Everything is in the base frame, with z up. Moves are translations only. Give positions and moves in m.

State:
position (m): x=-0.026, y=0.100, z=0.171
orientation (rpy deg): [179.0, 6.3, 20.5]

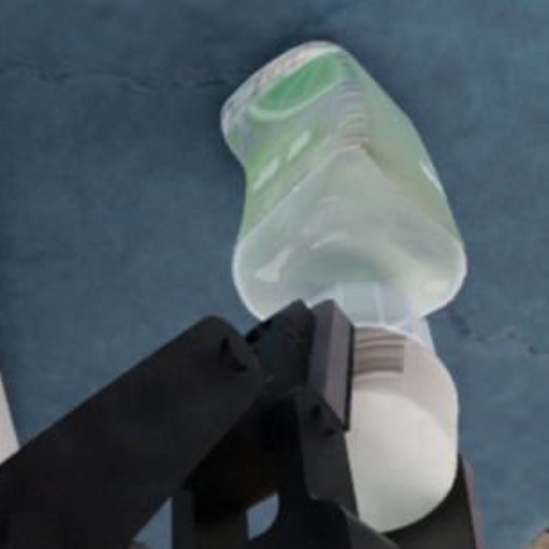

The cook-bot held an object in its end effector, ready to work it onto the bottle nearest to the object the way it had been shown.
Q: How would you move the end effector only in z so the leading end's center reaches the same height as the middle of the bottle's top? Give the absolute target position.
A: x=-0.026, y=0.100, z=0.164

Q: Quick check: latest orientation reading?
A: [179.0, 6.3, 20.5]
